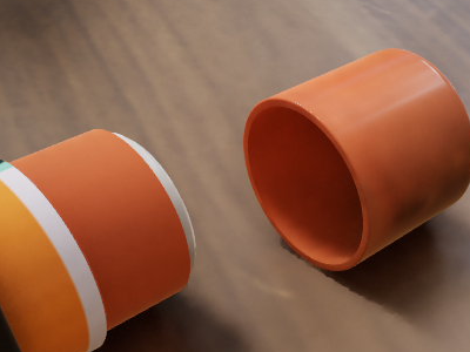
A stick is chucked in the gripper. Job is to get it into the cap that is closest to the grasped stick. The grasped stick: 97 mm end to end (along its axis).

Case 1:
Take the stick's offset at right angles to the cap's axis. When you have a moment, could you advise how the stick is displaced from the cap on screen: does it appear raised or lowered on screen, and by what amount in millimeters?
Raised, 7 mm
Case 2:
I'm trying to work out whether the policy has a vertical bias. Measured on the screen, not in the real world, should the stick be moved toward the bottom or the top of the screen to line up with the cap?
Bottom
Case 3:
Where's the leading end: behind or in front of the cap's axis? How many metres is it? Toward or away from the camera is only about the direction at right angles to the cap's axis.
0.009 m behind
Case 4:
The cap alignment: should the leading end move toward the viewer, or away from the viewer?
Toward
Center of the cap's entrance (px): (303, 188)
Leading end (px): (148, 207)
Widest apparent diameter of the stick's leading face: 166 px
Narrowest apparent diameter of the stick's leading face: 69 px
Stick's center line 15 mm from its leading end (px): (53, 251)
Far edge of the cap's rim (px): (263, 206)
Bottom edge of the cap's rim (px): (341, 264)
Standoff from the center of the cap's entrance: 0.019 m
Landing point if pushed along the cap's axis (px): (251, 158)
